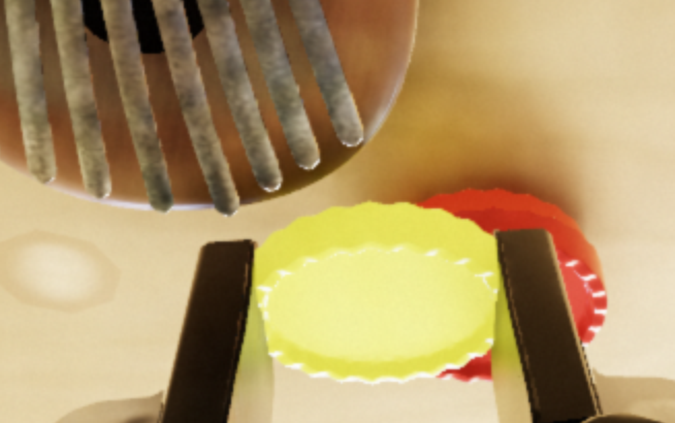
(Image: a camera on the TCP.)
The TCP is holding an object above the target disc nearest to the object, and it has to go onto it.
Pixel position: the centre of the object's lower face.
(378, 278)

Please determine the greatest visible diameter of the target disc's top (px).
239

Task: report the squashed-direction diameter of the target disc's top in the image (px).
142

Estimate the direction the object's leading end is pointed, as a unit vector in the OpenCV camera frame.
[-0.04, -0.85, 0.52]

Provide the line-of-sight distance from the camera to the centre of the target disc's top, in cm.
15.6 cm

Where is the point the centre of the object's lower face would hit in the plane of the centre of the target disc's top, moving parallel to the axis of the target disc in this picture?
(377, 246)

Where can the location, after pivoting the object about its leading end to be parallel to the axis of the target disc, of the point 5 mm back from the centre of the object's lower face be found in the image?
(378, 311)

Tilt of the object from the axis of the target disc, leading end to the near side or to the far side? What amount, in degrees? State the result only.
6° to the near side

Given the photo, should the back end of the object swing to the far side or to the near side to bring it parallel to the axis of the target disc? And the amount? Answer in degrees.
6° to the near side

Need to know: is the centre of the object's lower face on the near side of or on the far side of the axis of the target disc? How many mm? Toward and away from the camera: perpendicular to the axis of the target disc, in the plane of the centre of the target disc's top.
15.9 mm to the near side

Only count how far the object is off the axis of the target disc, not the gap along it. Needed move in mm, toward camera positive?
-15.9 mm
